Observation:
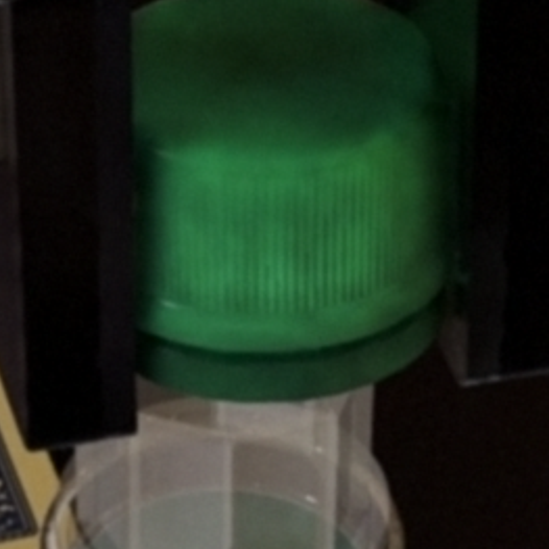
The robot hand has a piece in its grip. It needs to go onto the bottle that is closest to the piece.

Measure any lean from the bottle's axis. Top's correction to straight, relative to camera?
5° toward the camera.
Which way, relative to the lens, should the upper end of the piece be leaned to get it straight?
Toward the lens
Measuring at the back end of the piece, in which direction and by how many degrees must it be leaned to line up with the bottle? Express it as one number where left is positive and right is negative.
-2°
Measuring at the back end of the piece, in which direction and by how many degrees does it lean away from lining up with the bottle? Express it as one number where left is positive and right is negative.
+2°
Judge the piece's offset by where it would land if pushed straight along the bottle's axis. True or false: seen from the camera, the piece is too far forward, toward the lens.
True
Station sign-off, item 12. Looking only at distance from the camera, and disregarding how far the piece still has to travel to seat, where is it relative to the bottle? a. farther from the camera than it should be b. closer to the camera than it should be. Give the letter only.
b
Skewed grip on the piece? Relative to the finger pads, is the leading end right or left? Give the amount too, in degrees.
0 deg
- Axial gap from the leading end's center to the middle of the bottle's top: 5.0 mm
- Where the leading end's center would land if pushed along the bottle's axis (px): (267, 359)
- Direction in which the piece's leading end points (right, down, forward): [-0.05, 0.84, 0.54]
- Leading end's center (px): (268, 303)
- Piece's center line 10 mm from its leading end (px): (265, 180)
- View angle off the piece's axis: 57 deg
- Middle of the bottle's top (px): (225, 351)
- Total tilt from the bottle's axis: 5 deg
